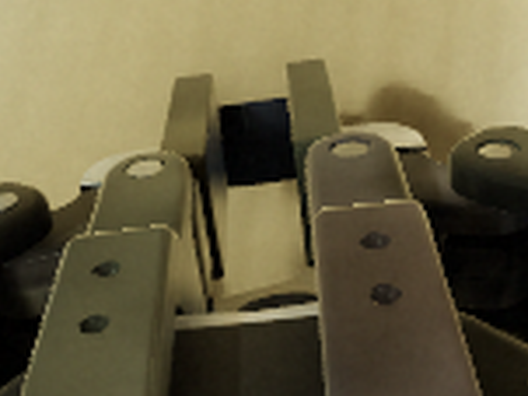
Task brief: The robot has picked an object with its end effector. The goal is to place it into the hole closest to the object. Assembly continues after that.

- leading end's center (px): (266, 181)
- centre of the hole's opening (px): (282, 307)
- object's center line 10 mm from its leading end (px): (258, 127)
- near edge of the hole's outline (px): (284, 322)
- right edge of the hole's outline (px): (327, 300)
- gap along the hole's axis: 22.0 mm
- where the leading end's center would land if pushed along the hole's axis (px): (282, 295)
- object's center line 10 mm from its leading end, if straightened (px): (258, 127)

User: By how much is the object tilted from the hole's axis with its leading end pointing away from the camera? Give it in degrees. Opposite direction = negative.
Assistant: -6

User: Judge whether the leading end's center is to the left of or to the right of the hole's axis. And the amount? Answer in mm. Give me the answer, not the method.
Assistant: right, 0.3 mm
